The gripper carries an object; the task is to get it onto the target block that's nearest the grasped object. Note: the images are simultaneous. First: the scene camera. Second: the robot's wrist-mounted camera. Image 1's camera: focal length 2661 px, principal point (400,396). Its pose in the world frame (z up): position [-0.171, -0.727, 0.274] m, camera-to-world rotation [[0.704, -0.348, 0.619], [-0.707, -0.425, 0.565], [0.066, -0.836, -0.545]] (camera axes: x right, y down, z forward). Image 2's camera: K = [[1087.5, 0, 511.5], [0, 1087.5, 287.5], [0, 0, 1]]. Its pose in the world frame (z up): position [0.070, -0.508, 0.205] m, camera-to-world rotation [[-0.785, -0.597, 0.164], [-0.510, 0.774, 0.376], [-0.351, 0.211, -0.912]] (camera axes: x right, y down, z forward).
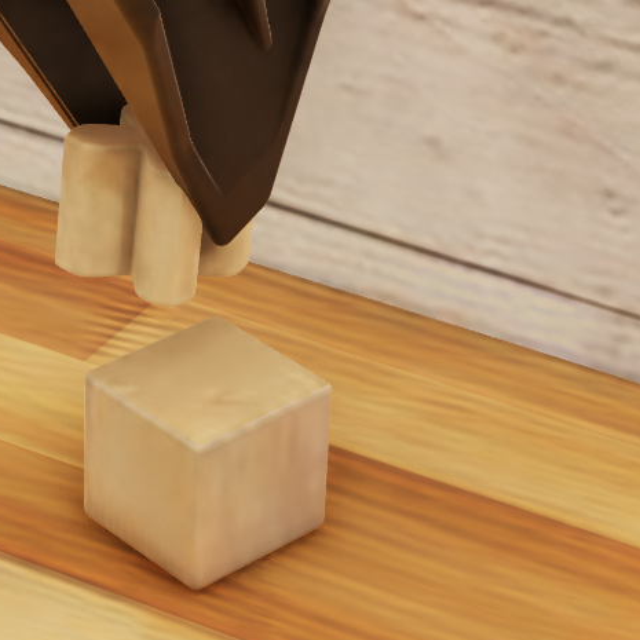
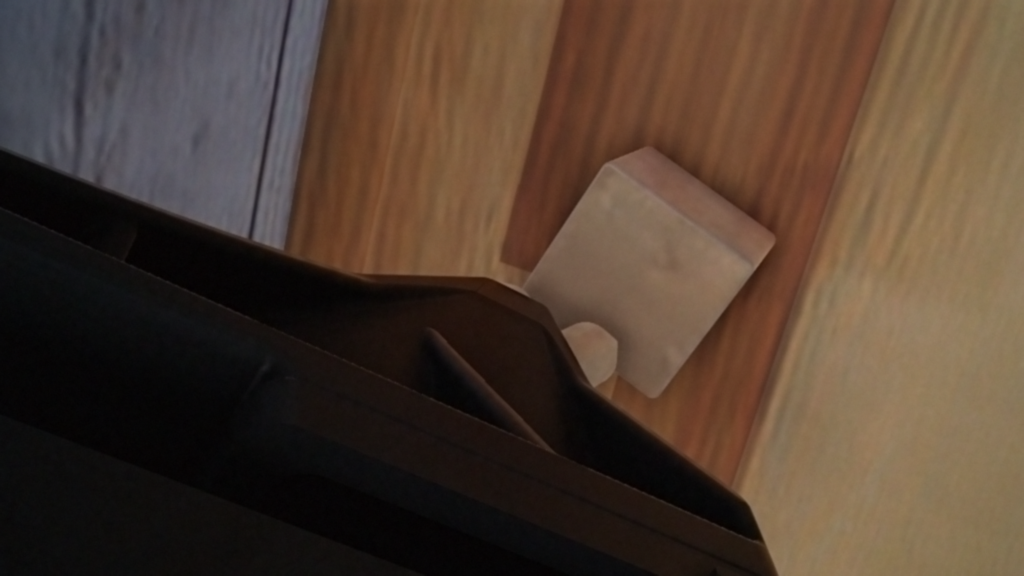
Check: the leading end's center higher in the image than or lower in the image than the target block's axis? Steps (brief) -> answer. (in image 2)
Leading end at (536,373), target block at (629,283)
Gap along the axis ≈ 11.8 mm
Pushed straight on, it lands at (558,354)
Its miss has a component of 77.1 px toward the bottom of the picture
Scale that way ≈ 5.6 px/mm
Offset = 77.1 / 5.6 = 13.8 mm
So: lower
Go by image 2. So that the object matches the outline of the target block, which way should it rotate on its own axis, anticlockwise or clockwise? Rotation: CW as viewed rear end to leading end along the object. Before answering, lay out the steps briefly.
Across its leading end, its midline runs from (472,342) to (603,406)
Matched to the target block, that would run from (479,325) to (594,423)
So it's rolled about 16° anticlockwise
So: clockwise
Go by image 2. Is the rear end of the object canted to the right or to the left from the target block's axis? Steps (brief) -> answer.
Leading end at (536,373)
10 mm back along its center line: (509,388)
If it were straight, that would be at (515,391)
The difference has a component of 6.1 px to the left
At about 5.97 px/mm, that's 6.1 / 5.97 = 1.0 mm
Its rear end leans asin(1.0 / 10) = 6° that way, so its leading end points to the right
So: left
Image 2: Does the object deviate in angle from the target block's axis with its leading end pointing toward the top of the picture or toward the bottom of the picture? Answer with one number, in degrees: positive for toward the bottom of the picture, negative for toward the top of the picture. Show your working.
Leading end at (536,373)
10 mm back along its center line: (509,388)
If it were straight, that would be at (515,391)
The difference has a component of 2.5 px toward the top of the picture
At about 6.03 px/mm, that's 2.5 / 6.03 = 0.4 mm
Its rear end leans asin(0.4 / 10) = 2° that way, so its leading end points toward the bottom of the picture
So: 2
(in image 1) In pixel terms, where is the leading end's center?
(151,266)
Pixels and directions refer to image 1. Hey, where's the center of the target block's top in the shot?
(208,375)
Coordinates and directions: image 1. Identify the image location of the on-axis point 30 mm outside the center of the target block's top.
(213,220)
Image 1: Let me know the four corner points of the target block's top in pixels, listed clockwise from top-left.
(81,369), (217,309), (335,382), (199,447)
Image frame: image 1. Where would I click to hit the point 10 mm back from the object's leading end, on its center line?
(156,213)
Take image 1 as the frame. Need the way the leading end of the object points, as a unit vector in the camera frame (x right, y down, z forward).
[-0.13, 0.88, 0.46]
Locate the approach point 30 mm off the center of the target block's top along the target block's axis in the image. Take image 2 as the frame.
(576,327)
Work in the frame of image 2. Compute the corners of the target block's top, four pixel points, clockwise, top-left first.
(605,159), (756,268), (652,404), (513,298)
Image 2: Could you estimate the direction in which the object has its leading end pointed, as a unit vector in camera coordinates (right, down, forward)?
[0.45, -0.16, 0.88]
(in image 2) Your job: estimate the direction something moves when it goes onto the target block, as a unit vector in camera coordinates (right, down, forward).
[0.35, -0.21, 0.91]
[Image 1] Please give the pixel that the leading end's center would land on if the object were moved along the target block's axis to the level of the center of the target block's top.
(150,325)
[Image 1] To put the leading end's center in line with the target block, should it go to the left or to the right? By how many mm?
right, 10.0 mm
